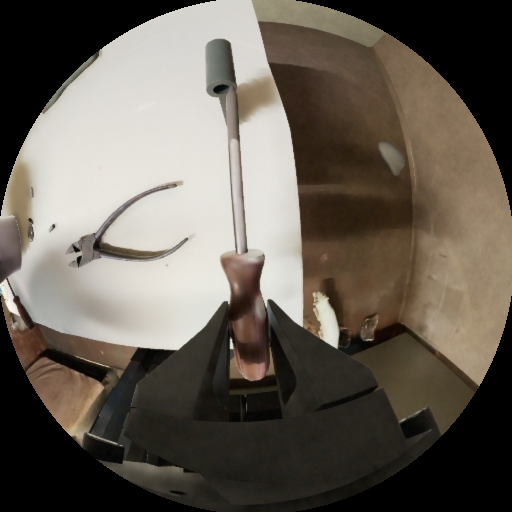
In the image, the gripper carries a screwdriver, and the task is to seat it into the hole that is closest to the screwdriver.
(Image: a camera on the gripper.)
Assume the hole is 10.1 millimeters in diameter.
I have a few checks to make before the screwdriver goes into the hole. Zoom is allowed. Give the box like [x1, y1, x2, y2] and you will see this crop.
[180, 40, 280, 140]
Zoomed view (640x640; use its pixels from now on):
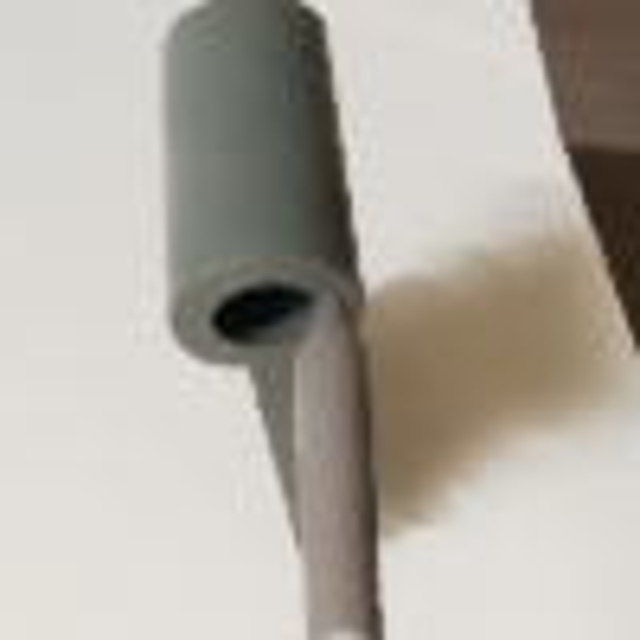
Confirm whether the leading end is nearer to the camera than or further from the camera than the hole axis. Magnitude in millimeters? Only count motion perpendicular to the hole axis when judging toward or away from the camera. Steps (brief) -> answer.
Leading end at x=330, y=299, hole at x=266, y=316
Gap along the axis ≈ 0.1 mm
Pushed straight in, it lands at x=330, y=298
Its miss has a component of 10.0 px nearer to the camera
Scale that way ≈ 6.23 px/mm
Offset = 10.0 / 6.23 = 1.6 mm
=> nearer, 1.6 mm
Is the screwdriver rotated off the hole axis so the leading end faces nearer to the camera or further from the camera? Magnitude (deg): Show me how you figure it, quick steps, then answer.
If it were straight, the screwdriver would be seen about 49° from end-on
It's seen about 49° from end-on
Its tail end leans 49 - 49 = 0°
=> 0°
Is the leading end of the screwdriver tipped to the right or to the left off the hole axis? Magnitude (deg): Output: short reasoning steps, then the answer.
Leading end at x=330, y=299
30 mm back along its center line: x=340, y=552
If it were straight, that would be at x=361, y=550
The difference has a component of 20.6 px to the left
At about 12.2 px/mm, that's 20.6 / 12.2 = 1.7 mm
Its tail end leans asin(1.7 / 30) = 3° that way, so its leading end points to the right
=> right, 3°
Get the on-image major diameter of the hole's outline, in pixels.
112 px
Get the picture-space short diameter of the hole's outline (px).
63 px
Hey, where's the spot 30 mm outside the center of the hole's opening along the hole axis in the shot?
x=291, y=567
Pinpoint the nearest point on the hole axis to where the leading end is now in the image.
x=266, y=317
